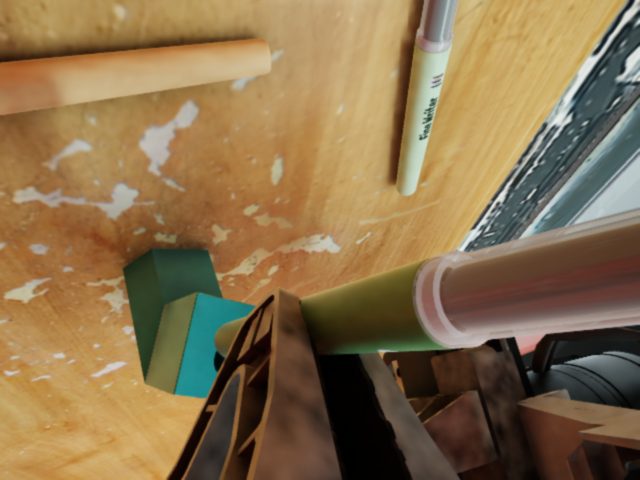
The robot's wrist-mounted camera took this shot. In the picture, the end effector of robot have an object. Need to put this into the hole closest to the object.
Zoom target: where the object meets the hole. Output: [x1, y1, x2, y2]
[150, 270, 280, 400]
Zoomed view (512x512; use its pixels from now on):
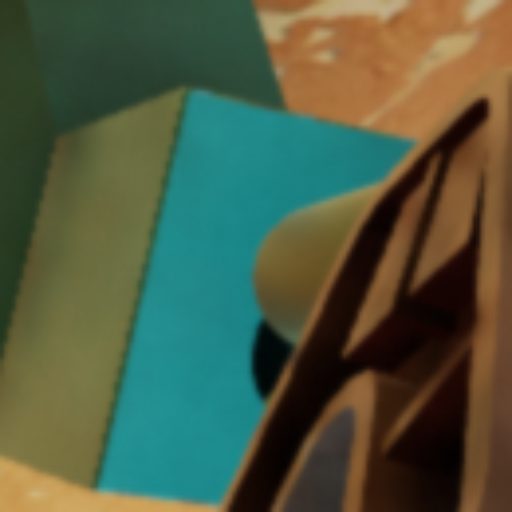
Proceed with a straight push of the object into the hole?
Not yet. Swing the object's back end 3° down in the image, pivoting on its leading end. Move the object 5.4 mm down in the image and 6.3 mm away from the camera. Then slide it straight in.
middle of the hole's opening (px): (326, 355)
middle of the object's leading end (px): (315, 277)
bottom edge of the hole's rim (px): (322, 435)
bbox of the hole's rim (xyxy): [252, 277, 398, 435]
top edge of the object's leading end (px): (318, 207)
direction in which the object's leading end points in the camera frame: [-0.51, 0.24, 0.83]
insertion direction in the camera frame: [-0.50, 0.20, 0.84]
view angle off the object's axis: 20°
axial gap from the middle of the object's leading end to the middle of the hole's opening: 14.8 mm
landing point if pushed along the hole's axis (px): (250, 280)
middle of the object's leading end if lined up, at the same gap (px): (399, 359)
